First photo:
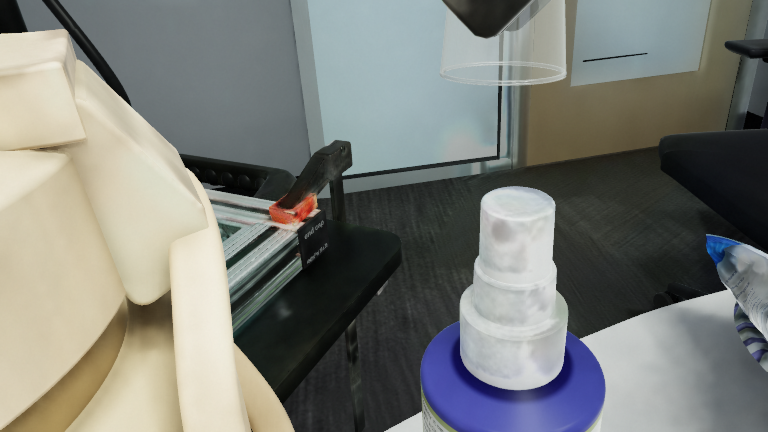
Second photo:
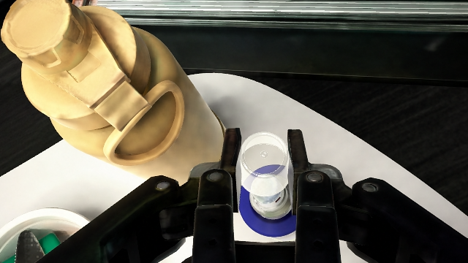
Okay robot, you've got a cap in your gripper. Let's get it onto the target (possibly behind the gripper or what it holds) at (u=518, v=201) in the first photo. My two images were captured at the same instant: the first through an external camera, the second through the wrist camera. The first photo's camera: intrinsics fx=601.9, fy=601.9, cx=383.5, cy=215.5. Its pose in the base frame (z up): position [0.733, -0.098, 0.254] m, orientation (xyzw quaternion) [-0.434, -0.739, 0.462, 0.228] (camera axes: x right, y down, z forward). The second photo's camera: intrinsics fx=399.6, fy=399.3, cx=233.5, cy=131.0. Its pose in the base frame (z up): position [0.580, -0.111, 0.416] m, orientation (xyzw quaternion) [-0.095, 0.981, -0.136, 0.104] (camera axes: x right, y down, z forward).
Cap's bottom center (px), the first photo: (501, 74)
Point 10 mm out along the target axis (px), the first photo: (519, 162)
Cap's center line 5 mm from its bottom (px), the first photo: (502, 51)
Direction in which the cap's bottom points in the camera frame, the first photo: [0.03, 0.92, 0.38]
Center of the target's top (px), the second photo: (265, 188)
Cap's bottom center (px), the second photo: (264, 169)
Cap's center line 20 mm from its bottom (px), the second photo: (264, 160)
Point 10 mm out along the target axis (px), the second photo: (264, 185)
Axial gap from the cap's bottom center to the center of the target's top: 2.96 cm
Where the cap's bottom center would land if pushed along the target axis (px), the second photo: (269, 179)
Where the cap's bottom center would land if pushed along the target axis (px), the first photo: (498, 195)
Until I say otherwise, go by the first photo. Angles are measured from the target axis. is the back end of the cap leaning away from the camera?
yes
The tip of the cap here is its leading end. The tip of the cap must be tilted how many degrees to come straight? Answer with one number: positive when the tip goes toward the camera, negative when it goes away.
-6°
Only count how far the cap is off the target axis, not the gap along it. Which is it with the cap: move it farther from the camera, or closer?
Move it closer to the camera, 3.0 mm.
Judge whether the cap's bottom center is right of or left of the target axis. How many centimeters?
0.47 cm left
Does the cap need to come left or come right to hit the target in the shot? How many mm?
Right, 4.7 mm
